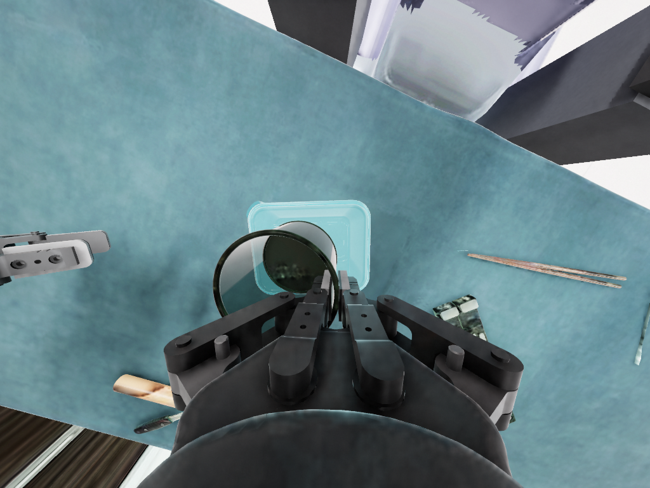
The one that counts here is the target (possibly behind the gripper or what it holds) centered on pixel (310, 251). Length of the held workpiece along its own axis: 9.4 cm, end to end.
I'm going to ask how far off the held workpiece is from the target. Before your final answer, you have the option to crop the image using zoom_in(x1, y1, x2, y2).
zoom_in(210, 140, 380, 310)
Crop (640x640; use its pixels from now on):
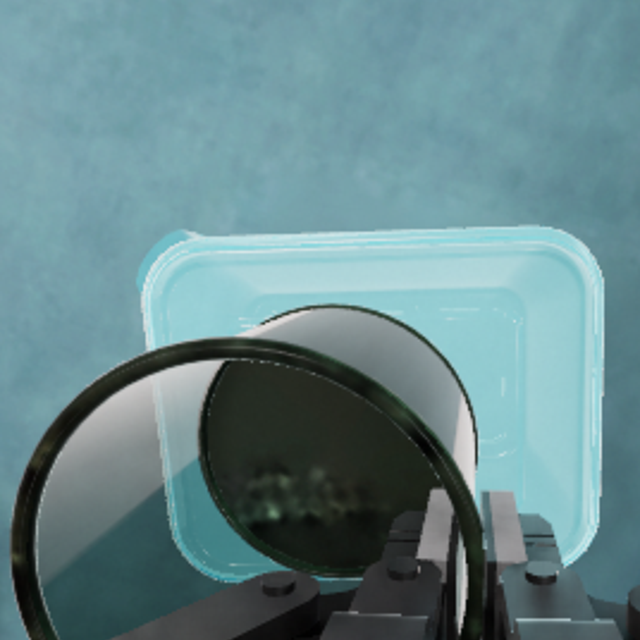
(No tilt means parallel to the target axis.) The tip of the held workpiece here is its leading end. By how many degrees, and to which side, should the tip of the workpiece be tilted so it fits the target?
4° to the left
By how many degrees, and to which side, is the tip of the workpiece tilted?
4° to the right
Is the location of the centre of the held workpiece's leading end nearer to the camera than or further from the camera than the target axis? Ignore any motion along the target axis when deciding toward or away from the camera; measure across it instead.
Further
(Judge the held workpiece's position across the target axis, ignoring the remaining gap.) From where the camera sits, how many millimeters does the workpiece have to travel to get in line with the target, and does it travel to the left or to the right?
10 mm, to the right
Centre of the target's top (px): (378, 419)
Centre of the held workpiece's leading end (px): (337, 443)
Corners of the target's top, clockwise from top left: (225, 321), (521, 311), (522, 512), (245, 520)
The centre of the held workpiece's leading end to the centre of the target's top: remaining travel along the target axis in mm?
Hard to tell from this far: probably 7 to 32 mm. A closer look would settle it.
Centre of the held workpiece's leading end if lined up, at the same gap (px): (375, 431)
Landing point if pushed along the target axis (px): (342, 431)
